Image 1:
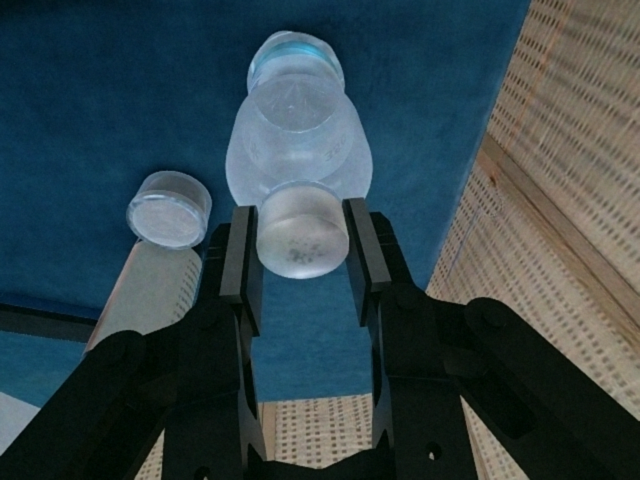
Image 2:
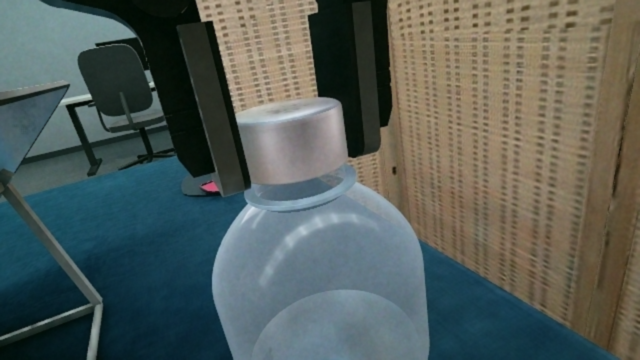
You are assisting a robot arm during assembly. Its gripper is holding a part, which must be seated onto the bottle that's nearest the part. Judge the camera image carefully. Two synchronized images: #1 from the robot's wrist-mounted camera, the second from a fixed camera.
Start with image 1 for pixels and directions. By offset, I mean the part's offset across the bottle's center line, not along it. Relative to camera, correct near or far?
Far
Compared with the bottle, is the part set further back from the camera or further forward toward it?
Further forward
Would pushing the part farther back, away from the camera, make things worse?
No
